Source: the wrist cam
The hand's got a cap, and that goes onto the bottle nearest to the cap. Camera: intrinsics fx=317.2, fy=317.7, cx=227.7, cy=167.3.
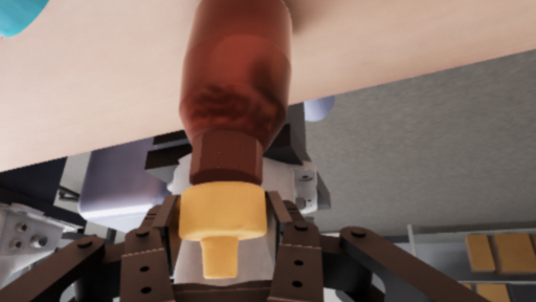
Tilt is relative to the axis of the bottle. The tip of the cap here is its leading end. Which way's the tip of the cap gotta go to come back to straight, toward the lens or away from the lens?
Away
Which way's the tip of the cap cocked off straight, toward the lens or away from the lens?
Toward
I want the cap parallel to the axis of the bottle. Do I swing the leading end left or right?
Right
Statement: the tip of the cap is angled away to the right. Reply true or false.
false
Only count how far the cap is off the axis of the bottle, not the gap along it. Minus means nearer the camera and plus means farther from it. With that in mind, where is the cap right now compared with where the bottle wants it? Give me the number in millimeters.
+3.5 mm
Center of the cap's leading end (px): [222, 192]
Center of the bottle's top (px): [225, 182]
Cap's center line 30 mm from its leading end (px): [225, 256]
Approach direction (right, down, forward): [0.06, -0.91, 0.41]
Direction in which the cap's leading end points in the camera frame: [-0.04, -0.95, 0.32]
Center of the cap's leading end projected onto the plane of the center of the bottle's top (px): [223, 185]
